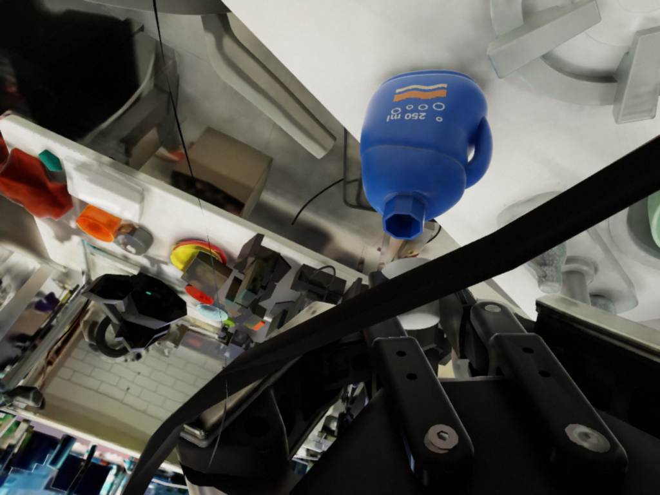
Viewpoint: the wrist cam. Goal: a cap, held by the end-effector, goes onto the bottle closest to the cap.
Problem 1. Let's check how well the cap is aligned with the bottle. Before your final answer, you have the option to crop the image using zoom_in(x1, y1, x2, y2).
zoom_in(350, 200, 510, 360)
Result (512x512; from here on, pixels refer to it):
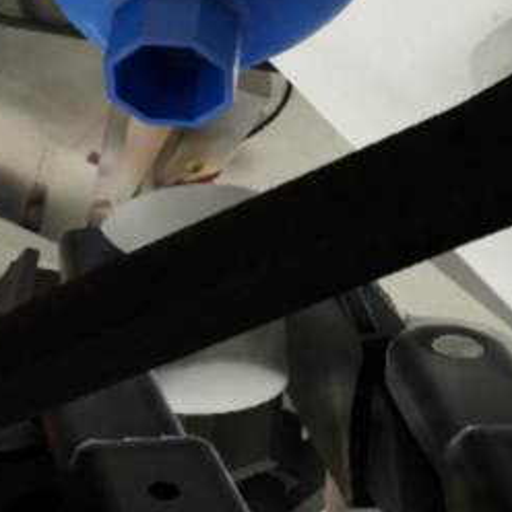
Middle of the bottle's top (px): [168, 84]
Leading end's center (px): [192, 225]
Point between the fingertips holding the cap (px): [188, 282]
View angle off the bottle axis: 47 degrees
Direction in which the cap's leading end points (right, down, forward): [-0.01, -0.86, 0.52]
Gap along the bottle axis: 23 mm
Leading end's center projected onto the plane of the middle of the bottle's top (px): [209, 102]

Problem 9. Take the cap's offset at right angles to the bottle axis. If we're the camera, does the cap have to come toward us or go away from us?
toward us

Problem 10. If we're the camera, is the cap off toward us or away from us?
away from us

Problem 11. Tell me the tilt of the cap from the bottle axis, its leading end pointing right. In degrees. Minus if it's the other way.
-14

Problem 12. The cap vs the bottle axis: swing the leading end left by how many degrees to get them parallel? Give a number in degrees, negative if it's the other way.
-14

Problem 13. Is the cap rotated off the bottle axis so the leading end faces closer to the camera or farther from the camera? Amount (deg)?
8 degrees closer

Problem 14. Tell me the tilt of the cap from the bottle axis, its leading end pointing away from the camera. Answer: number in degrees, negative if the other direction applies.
-8
